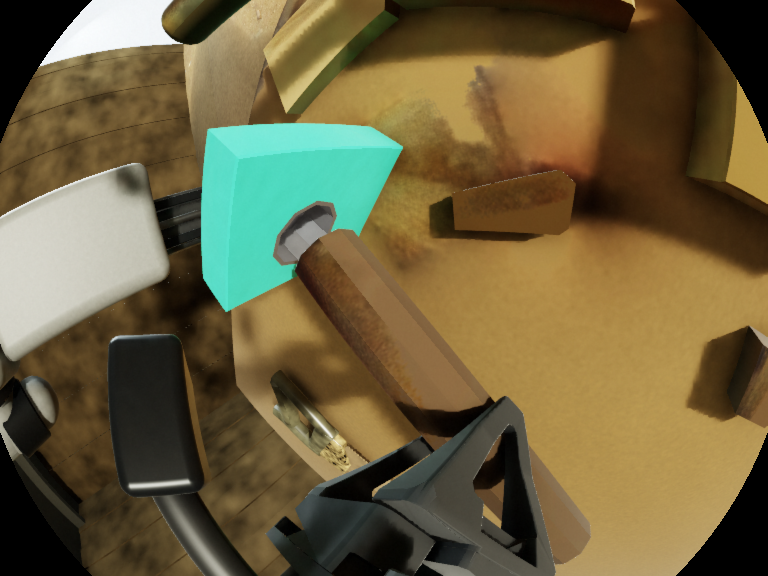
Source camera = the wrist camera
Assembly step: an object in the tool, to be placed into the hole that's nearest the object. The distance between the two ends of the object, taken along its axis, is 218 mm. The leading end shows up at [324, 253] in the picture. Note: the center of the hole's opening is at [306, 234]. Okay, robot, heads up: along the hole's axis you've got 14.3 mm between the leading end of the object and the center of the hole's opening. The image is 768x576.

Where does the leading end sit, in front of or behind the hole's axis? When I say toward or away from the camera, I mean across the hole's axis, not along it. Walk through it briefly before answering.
Leading end at [324, 253], hole at [306, 234]
Gap along the axis ≈ 14.3 mm
Pushed straight in, it lands at [307, 236]
Its miss has a component of 1.6 px away from the viewer
Scale that way ≈ 0.97 px/mm
Offset = 1.6 / 0.97 = 1.6 mm
Answer: behind
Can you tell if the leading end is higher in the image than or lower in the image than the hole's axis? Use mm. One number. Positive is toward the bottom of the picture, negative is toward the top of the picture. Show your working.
Leading end at [324, 253], hole at [306, 234]
Gap along the axis ≈ 14.3 mm
Pushed straight in, it lands at [307, 236]
Its miss has a component of 0.5 px toward the bottom of the picture
Scale that way ≈ 1.96 px/mm
Offset = 0.5 / 1.96 = 0.3 mm
Answer: +0.3
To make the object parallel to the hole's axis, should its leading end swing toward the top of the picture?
no
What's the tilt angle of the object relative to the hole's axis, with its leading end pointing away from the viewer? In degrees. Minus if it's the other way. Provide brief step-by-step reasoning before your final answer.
If it were straight, the object would be seen about 65° from end-on
It's seen about 65° from end-on
Its rear end leans 65 - 65 = 0°
Answer: 0
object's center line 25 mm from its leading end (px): [354, 291]
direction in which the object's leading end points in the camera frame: [-0.62, -0.76, 0.21]
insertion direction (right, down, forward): [-0.72, -0.67, 0.20]
